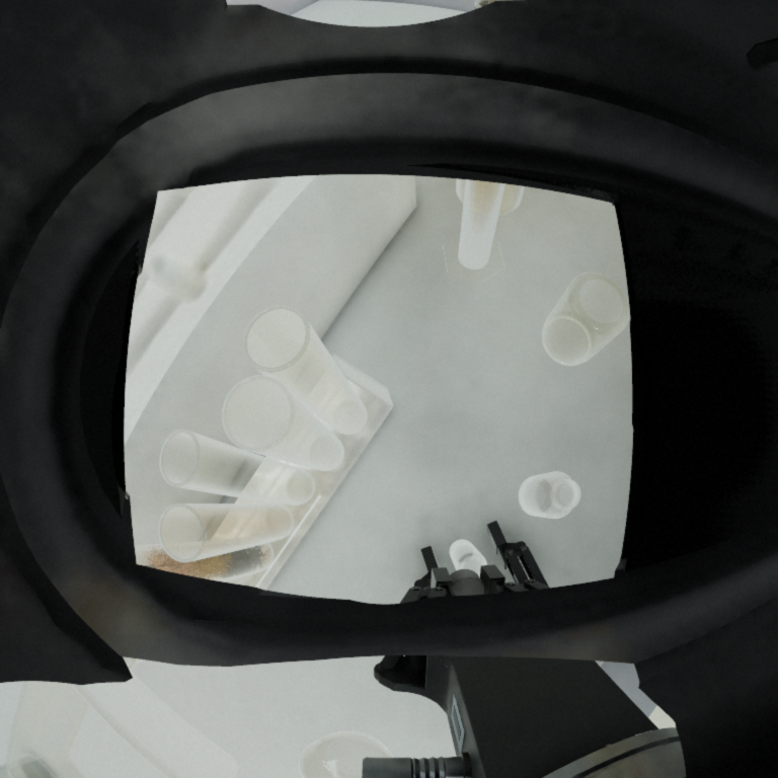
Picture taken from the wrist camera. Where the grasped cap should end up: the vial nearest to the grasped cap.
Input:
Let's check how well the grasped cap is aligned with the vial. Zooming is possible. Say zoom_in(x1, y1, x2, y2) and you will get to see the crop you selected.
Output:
zoom_in(380, 530, 490, 640)
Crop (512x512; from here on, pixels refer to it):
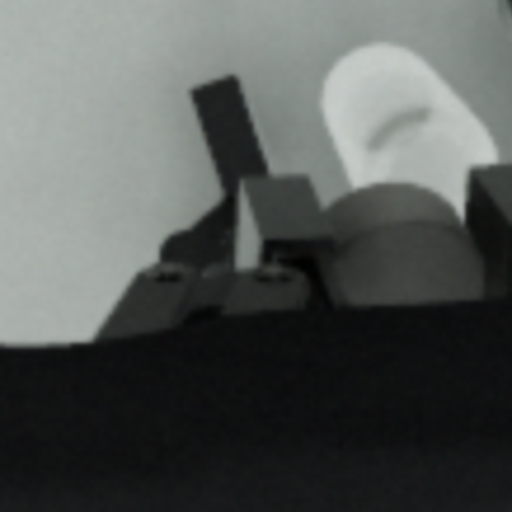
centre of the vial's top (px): [436, 188]
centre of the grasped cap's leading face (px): [381, 255]
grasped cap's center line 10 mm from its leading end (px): [398, 292]
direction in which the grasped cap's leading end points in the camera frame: [-0.01, 0.05, 1.00]
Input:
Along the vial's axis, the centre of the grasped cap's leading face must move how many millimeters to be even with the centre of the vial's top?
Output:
Unclear from nearly end-on: about 8 to 34 mm. A side view would settle it.
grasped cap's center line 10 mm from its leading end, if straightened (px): [389, 275]
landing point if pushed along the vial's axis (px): [362, 208]
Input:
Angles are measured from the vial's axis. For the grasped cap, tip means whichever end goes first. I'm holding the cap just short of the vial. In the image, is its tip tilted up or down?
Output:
Up
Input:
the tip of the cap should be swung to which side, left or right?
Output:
right
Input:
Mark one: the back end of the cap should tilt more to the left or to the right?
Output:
left
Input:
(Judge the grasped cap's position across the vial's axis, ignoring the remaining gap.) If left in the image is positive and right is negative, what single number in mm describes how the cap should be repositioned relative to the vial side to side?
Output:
-10 mm
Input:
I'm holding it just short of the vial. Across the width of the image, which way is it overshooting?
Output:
To the left.
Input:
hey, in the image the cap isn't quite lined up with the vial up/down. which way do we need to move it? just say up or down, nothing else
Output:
up
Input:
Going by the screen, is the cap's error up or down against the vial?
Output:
The error is down on the screen.
